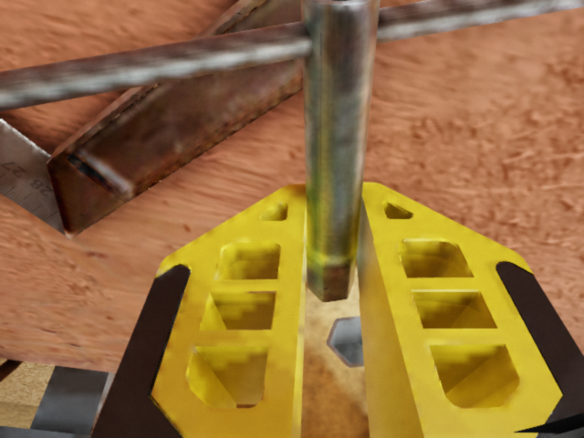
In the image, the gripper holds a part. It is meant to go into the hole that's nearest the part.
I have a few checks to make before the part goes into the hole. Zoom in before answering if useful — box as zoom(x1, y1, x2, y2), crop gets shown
zoom(200, 120, 480, 400)
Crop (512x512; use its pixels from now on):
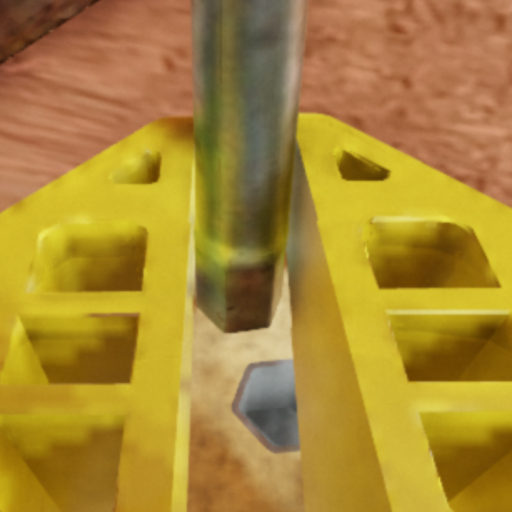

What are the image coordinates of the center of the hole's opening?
(288, 403)

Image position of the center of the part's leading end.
(239, 300)

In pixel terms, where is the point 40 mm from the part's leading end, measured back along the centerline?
(246, 78)

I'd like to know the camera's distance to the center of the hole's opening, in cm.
14.6 cm

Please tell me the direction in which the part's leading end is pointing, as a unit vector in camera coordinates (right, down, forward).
[0.04, 0.69, 0.72]

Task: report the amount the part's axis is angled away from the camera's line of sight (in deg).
36.2 degrees

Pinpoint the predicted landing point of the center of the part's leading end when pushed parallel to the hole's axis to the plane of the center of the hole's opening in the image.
(222, 399)

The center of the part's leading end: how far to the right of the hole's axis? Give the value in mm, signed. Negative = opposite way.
-10

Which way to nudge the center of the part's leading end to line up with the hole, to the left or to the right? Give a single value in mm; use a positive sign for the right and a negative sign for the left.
10

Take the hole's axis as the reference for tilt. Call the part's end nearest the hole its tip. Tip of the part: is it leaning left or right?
Right.

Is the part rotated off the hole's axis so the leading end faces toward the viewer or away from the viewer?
Away
